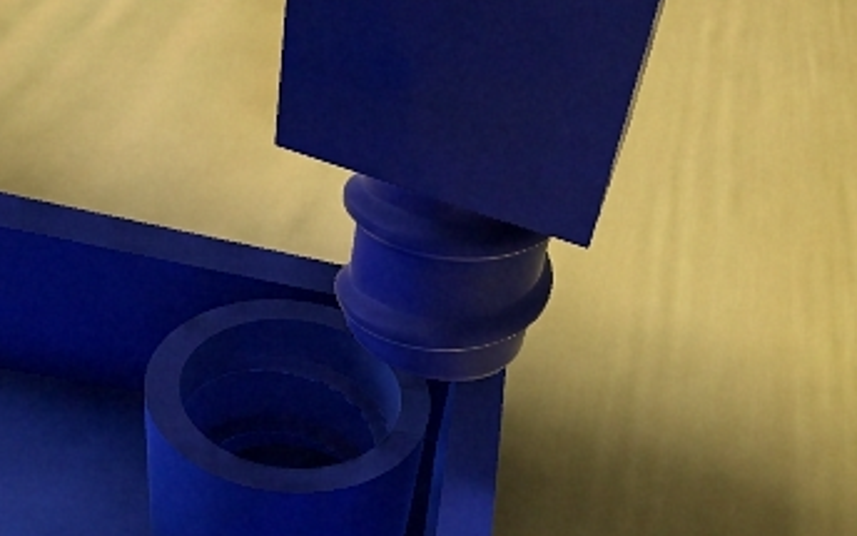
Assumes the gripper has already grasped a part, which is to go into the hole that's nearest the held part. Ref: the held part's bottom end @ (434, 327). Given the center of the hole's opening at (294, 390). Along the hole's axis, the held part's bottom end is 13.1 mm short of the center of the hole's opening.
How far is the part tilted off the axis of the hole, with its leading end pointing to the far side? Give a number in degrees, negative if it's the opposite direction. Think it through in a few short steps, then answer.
If it were straight, the part would be seen about 48° from end-on
It's seen about 54° from end-on
Its top leans 54 - 48 = 6° to the far side, so its leading end points to the near side
Final answer: -6
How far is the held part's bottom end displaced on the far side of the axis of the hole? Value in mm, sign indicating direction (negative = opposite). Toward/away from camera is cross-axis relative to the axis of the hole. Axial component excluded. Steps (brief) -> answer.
Leading end at (434, 327), hole at (294, 390)
Gap along the axis ≈ 13.1 mm
Pushed straight in, it lands at (419, 403)
Its miss has a component of 5.2 px to the far side
Scale that way ≈ 5.93 px/mm
Offset = 5.2 / 5.93 = 0.9 mm
Final answer: 0.9
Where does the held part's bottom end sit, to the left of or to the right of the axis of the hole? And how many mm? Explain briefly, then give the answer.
Leading end at (434, 327), hole at (294, 390)
Gap along the axis ≈ 13.1 mm
Pushed straight in, it lands at (419, 403)
Its miss has a component of 125.9 px right
Scale that way ≈ 8.72 px/mm
Offset = 125.9 / 8.72 = 14.4 mm
Final answer: 14.4 mm right
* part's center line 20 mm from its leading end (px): (464, 176)
